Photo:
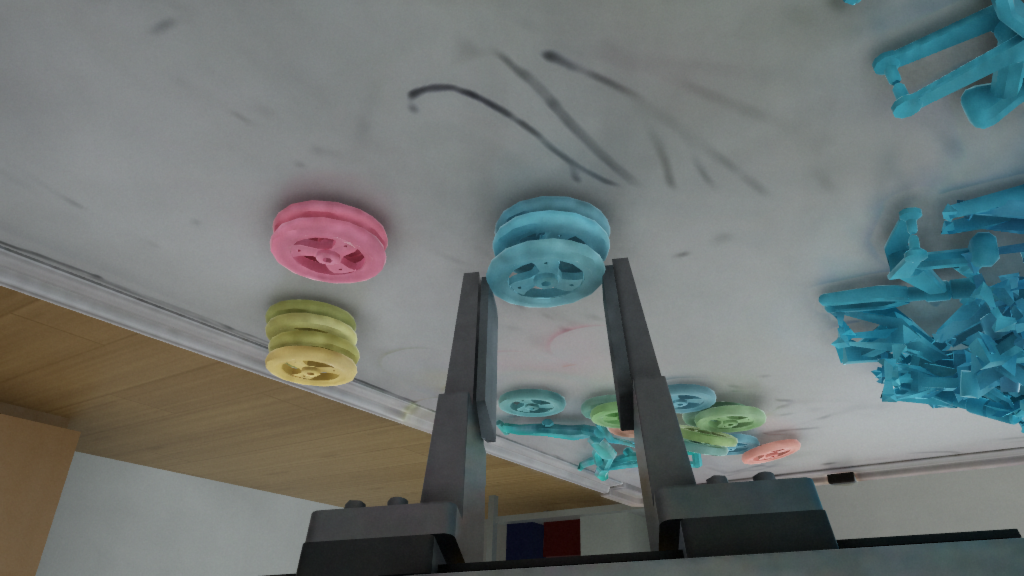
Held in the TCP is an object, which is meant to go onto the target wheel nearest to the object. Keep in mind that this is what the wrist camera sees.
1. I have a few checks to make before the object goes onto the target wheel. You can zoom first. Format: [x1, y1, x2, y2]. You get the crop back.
[460, 160, 720, 420]
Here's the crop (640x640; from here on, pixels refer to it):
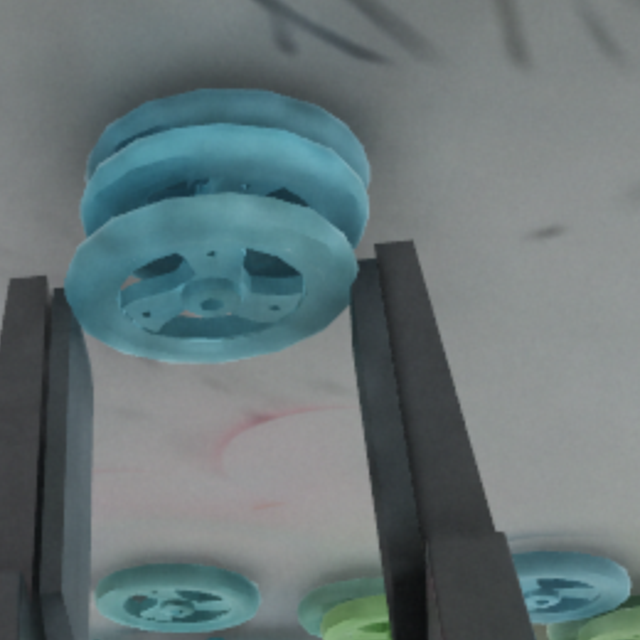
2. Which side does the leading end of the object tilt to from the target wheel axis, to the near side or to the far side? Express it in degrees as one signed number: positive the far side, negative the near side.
+1
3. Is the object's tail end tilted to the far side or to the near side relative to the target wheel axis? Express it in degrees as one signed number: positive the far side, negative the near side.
-1
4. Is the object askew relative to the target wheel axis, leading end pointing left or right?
Left
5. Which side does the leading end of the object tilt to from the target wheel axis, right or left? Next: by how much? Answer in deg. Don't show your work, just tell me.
4° left
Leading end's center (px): (209, 263)
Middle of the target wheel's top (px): (223, 234)
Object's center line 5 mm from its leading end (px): (212, 304)
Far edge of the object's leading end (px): (209, 331)
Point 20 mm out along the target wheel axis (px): (223, 406)
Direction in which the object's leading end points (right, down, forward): [-0.04, -0.87, 0.49]
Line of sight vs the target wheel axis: 60°
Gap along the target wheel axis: 3.1 mm
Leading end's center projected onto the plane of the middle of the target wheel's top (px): (209, 237)
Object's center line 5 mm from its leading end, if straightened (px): (209, 305)
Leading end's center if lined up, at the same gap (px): (223, 260)
